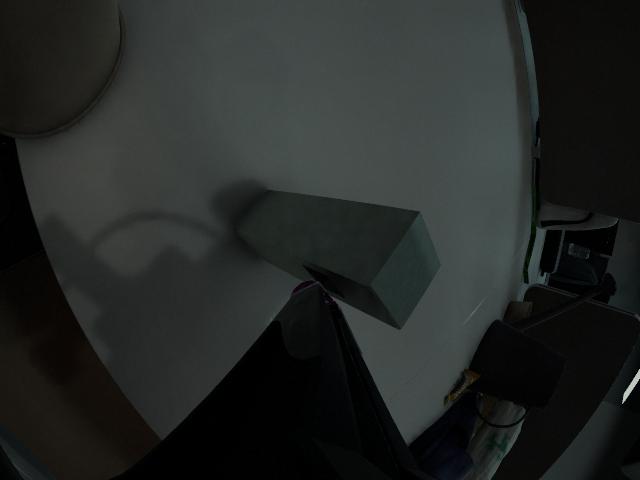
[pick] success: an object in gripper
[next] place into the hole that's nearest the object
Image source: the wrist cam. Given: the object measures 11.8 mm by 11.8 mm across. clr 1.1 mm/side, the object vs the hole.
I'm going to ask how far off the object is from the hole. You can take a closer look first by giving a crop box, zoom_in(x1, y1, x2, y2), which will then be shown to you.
zoom_in(270, 220, 390, 340)
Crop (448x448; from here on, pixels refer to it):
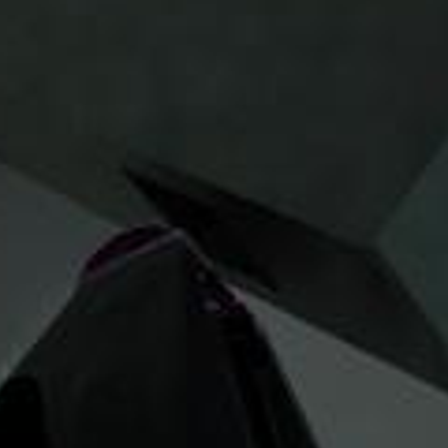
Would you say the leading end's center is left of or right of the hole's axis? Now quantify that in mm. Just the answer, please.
right, 3.1 mm
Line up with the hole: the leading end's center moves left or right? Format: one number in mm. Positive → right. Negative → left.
-3.1
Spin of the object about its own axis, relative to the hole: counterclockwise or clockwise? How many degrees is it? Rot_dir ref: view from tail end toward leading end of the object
clockwise, 8 degrees
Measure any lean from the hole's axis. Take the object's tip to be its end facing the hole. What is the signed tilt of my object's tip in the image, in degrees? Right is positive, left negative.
9°
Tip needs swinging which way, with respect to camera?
Away from the camera.
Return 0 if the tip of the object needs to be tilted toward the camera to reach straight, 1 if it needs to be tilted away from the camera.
1
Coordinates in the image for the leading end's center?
(212, 270)
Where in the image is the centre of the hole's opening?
(200, 229)
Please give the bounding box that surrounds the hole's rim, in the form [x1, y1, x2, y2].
[115, 163, 287, 296]
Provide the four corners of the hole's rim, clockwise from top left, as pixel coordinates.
(115, 163), (211, 207), (287, 296), (191, 248)
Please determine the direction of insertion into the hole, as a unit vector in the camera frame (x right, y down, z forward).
[0.61, -0.73, 0.30]
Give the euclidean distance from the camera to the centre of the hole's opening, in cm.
10.2 cm
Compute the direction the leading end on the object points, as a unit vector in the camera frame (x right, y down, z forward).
[0.74, -0.67, 0.10]
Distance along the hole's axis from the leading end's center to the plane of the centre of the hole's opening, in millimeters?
2.4 mm
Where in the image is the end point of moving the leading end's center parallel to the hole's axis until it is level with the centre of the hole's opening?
(228, 250)
